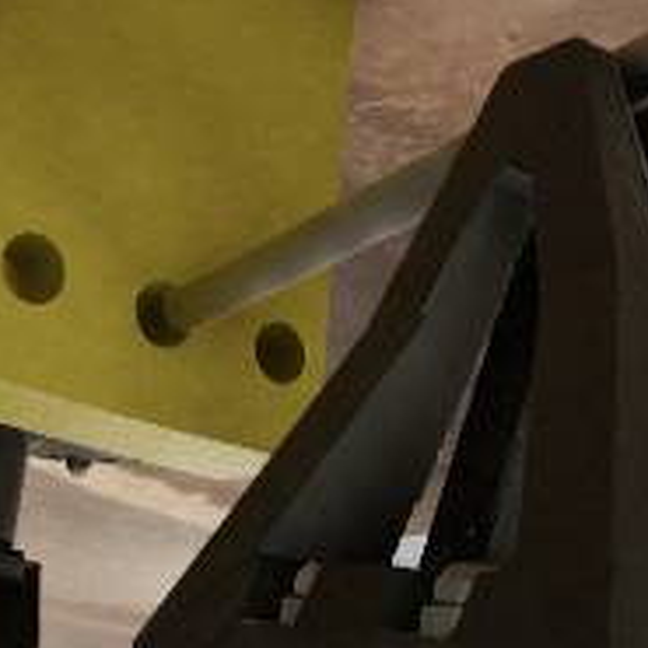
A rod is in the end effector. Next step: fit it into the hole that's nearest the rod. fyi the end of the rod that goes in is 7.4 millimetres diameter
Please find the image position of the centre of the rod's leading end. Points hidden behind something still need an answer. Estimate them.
(179, 311)
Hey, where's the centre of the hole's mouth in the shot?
(164, 314)
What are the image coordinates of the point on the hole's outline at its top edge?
(154, 281)
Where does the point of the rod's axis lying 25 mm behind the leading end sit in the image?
(262, 269)
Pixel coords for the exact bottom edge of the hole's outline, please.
(174, 348)
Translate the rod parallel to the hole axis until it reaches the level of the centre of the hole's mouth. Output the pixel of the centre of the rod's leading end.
(163, 315)
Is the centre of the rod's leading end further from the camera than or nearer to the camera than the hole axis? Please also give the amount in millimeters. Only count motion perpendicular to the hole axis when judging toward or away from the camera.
0 mm
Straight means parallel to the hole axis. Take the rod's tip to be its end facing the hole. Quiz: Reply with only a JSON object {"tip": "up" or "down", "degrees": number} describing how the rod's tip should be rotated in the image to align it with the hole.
{"tip": "up", "degrees": 6}
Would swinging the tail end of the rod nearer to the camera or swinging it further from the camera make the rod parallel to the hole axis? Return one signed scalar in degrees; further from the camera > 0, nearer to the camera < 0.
3
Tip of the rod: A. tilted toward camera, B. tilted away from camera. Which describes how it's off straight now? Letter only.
B
